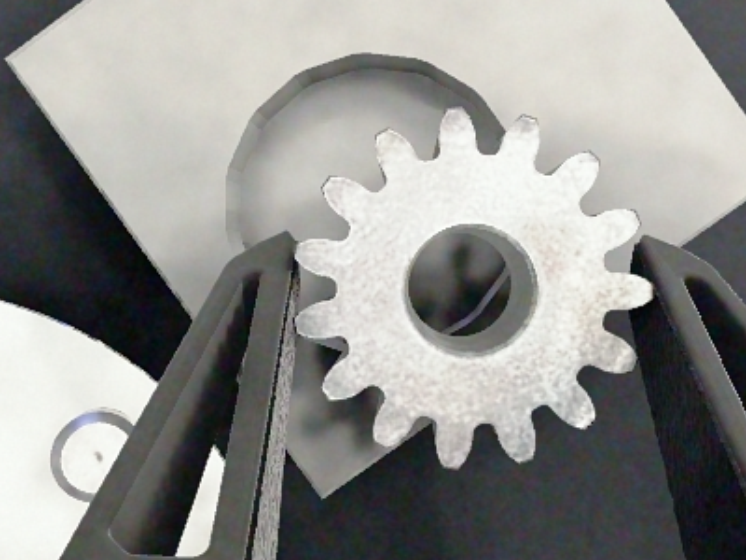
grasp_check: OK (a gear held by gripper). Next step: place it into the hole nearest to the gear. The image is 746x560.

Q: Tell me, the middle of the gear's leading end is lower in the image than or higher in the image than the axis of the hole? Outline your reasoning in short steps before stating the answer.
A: Leading end at (458, 284), hole at (374, 205)
Gap along the axis ≈ 7.6 mm
Pushed straight in, it lands at (456, 283)
Its miss has a component of 77.8 px down in the image
Scale that way ≈ 6.63 px/mm
Offset = 77.8 / 6.63 = 11.7 mm
=> Lower
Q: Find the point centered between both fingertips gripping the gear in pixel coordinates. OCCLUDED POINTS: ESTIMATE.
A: (464, 254)
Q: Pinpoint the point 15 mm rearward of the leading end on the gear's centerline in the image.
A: (465, 287)
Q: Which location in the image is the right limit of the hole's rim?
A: (526, 205)
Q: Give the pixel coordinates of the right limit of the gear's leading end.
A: (607, 284)
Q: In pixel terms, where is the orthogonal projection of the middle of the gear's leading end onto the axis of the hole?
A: (372, 202)
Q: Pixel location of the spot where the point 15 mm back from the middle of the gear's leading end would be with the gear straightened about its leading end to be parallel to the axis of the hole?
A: (464, 288)
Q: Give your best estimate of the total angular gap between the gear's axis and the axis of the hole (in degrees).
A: 1
